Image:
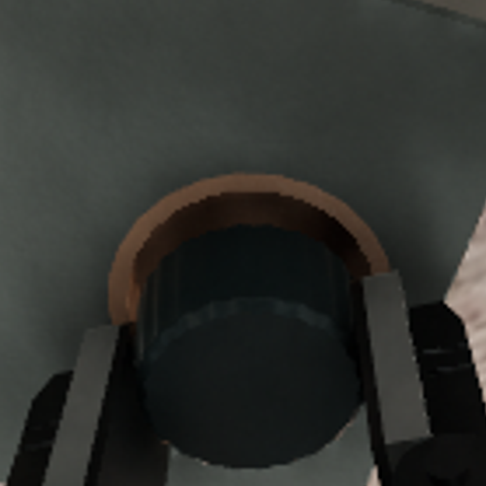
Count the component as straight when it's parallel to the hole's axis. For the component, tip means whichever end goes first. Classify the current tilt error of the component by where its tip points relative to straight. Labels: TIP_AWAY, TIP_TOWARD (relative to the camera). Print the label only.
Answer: TIP_TOWARD

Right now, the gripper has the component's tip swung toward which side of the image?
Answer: Left

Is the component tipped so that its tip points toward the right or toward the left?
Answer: Its tip points toward the left.

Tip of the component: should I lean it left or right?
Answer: Right.
